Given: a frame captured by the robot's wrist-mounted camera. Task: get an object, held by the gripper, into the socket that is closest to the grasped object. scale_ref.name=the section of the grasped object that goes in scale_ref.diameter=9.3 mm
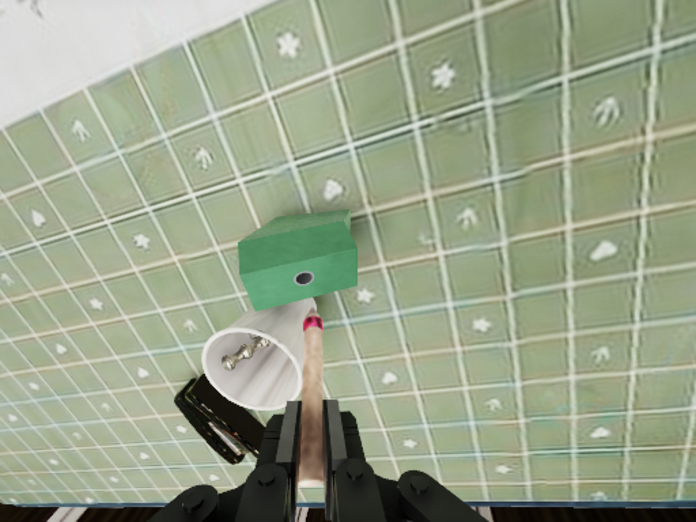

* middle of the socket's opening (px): (304, 278)
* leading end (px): (312, 306)
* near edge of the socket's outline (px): (302, 272)
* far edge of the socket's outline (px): (305, 283)
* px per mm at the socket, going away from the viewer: 1.1
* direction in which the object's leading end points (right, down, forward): [-0.09, -0.66, 0.74]
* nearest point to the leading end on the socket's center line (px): (307, 291)
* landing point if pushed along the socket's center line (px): (308, 293)
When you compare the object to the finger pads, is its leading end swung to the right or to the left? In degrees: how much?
left, 1°
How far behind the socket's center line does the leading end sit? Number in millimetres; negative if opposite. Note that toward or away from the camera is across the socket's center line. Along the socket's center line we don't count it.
15.3
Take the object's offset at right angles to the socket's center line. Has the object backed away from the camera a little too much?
Yes
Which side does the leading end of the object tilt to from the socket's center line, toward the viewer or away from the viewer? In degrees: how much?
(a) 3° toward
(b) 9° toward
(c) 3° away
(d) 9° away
c
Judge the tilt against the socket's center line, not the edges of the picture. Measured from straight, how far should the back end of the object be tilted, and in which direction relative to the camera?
3°, away from the camera
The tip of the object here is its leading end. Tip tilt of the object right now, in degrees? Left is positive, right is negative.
-12°
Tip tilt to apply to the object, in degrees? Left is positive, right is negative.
+12°
